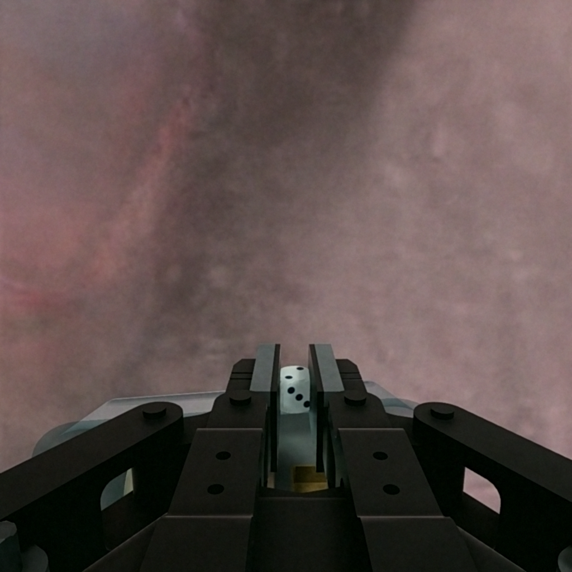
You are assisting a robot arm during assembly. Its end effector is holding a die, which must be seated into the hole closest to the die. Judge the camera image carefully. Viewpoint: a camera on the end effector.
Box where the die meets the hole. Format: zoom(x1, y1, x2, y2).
zoom(210, 350, 400, 540)
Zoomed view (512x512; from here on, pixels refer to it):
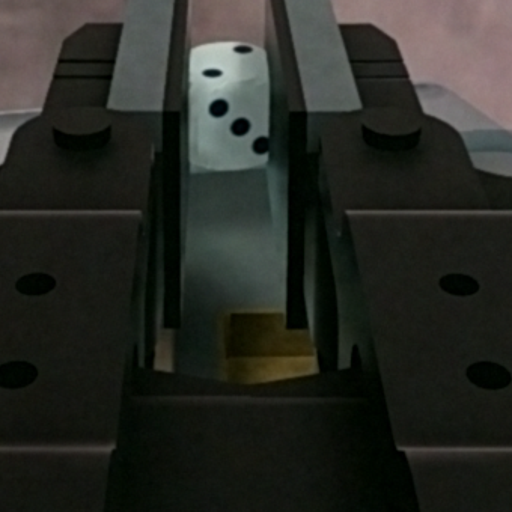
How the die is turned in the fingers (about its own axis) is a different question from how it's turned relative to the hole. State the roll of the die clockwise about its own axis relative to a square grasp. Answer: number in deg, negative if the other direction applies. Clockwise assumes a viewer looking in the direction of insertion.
-14.2
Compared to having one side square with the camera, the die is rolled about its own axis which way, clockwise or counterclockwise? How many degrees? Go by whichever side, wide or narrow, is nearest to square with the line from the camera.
Counterclockwise, 15.1°
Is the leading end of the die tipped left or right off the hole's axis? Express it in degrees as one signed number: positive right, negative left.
0.6
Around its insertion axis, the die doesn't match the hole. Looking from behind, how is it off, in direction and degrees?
Counter-clockwise by 12.4°
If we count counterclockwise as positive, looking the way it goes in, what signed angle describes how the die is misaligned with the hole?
12.4°
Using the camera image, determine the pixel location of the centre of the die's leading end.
(227, 148)
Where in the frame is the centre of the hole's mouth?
(294, 354)
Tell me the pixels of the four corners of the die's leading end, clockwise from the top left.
(170, 131), (259, 120), (286, 165), (192, 177)
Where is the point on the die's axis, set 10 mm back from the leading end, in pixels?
(227, 68)
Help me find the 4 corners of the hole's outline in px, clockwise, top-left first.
(222, 313), (354, 311), (373, 400), (228, 402)
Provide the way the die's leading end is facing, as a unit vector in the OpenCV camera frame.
[0.00, 0.96, 0.27]
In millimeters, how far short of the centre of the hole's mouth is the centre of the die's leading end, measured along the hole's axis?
28 mm
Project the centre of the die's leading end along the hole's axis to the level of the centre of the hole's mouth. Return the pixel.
(224, 353)
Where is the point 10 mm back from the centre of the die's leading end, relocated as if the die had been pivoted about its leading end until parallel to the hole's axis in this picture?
(228, 69)
